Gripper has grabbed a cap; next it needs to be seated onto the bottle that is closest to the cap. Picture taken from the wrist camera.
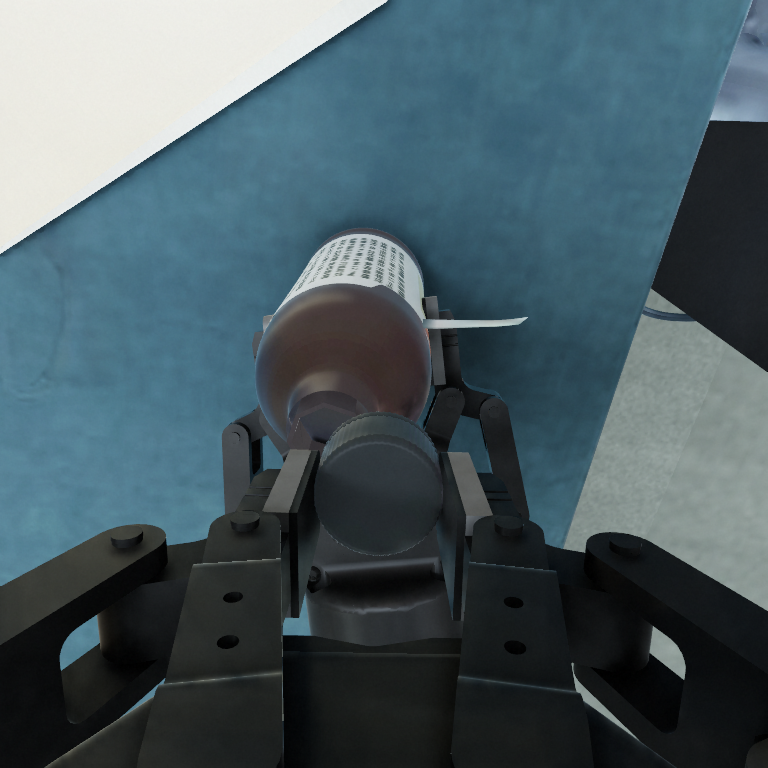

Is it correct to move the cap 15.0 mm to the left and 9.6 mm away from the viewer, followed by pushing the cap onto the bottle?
Not yet. Tilt the cap's back end 9° away from the viewer, pivoting on its leading end. Then make that move, and push it straight on.
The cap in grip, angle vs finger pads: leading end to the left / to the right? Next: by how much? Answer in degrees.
Right, 1°
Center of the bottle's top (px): [328, 440]
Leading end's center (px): [379, 467]
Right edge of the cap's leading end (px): [438, 476]
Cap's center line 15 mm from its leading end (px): [378, 491]
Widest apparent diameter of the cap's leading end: 119 px
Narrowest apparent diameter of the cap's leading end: 111 px
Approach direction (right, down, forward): [0.03, -0.39, 0.92]
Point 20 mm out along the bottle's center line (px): [320, 475]
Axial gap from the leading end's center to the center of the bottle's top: 28.0 mm
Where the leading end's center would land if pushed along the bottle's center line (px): [383, 418]
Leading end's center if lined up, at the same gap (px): [316, 491]
